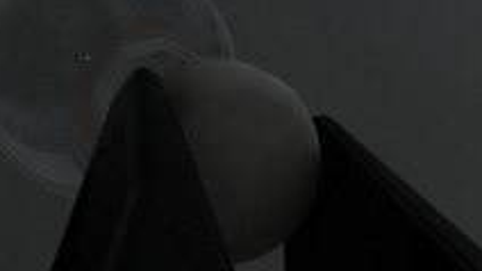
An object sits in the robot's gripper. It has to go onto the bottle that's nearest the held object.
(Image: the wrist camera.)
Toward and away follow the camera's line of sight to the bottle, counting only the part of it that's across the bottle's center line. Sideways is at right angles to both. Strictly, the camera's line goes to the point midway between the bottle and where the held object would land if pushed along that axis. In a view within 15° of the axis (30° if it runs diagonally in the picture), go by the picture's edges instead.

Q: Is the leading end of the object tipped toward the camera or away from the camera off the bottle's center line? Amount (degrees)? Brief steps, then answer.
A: If it were straight, the object would be seen about 23° from end-on
It's seen about 22° from end-on
Its tail end leans 23 - 22 = 1° toward the camera, so its leading end points away from the camera
Answer: away, 1 degree

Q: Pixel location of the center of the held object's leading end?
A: [210, 149]

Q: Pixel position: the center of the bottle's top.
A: [162, 99]

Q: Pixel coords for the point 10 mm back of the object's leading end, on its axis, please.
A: [232, 165]

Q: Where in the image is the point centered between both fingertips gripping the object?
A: [218, 104]

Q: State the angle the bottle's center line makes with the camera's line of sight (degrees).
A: 18 degrees

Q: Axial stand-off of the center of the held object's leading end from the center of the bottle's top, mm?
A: 33.1 mm

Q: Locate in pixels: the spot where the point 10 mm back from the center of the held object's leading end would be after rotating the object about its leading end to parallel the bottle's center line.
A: [234, 164]

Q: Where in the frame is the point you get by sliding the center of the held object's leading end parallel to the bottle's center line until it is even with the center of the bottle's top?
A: [153, 114]

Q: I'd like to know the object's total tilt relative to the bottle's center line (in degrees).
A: 2 degrees
